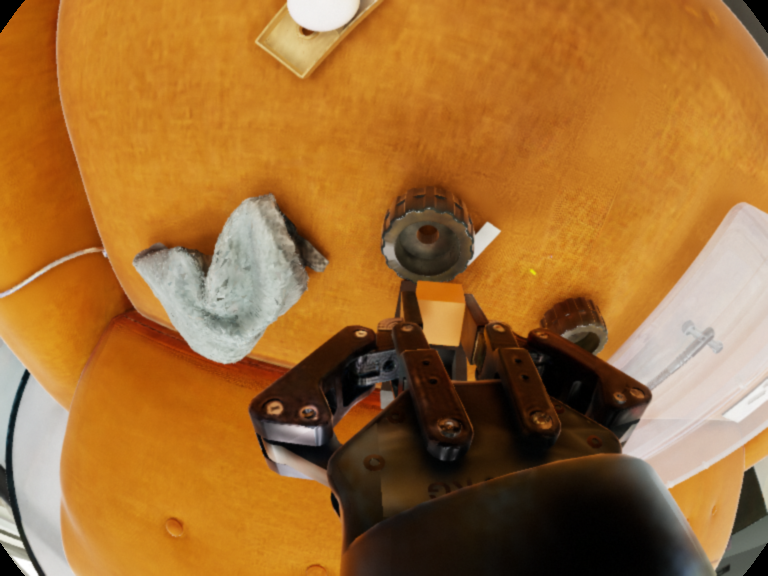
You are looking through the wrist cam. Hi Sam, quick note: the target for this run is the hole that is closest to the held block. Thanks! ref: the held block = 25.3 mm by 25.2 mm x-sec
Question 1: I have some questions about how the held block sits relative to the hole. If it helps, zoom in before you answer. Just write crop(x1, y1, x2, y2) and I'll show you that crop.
crop(340, 260, 500, 420)
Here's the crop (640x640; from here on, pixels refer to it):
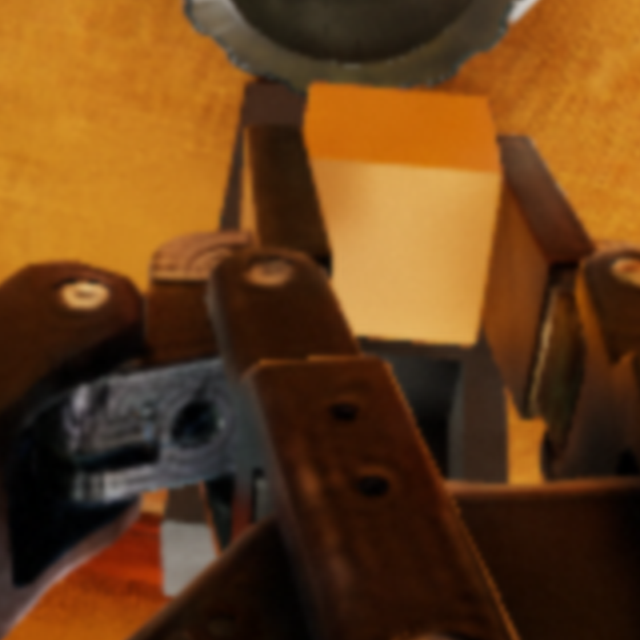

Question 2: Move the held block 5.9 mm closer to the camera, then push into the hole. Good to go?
No. Swing the held block's back end 15° closer to the camera, pivoting on its leading end. Then make that move, and slide it straight in.

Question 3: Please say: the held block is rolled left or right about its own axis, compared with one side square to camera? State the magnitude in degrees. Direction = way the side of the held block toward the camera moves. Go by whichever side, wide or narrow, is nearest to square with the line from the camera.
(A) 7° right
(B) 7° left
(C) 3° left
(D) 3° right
D

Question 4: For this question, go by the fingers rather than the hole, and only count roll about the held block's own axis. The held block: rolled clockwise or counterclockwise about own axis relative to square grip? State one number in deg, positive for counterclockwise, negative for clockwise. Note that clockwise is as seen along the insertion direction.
-9
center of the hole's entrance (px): [366, 425]
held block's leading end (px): [381, 290]
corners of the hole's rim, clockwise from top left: [279, 344], [462, 360], [462, 513], [259, 495]
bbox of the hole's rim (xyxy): [259, 344, 462, 513]
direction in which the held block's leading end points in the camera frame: [-0.03, 0.92, 0.39]
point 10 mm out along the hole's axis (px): [373, 383]

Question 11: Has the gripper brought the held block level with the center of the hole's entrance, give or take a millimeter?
no
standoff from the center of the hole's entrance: 23.1 mm
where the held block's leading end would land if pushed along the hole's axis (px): [366, 394]
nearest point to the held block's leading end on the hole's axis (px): [382, 321]
